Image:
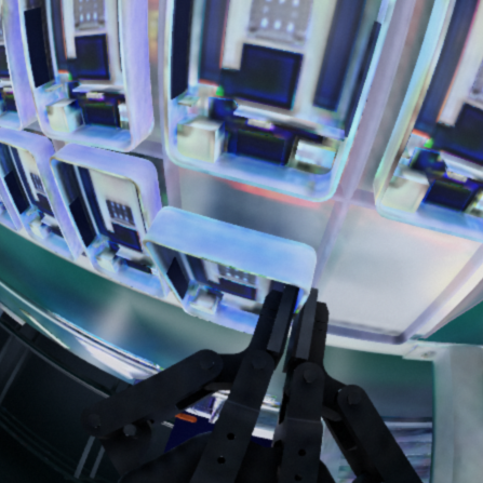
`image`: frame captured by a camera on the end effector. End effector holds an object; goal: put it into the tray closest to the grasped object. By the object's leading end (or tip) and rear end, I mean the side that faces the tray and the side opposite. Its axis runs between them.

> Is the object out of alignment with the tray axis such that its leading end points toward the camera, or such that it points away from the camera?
toward
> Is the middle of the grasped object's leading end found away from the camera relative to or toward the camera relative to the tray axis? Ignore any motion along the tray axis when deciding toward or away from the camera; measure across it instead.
toward
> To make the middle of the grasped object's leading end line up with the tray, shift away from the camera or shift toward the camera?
away
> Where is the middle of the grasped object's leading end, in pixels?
(238, 275)
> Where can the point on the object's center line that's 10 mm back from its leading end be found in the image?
(232, 292)
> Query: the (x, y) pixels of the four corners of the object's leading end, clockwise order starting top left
(160, 200), (319, 244), (286, 317), (196, 290)
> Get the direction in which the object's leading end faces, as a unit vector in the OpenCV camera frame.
[0.24, -0.74, 0.62]
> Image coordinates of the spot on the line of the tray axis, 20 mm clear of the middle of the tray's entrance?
(232, 291)
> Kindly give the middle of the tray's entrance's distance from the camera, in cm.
17.1 cm
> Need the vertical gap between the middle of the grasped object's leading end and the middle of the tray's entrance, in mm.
11.5
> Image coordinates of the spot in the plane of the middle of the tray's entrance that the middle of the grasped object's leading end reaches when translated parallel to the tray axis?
(244, 259)
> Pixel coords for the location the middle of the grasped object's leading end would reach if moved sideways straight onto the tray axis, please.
(237, 279)
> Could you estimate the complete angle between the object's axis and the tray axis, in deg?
13
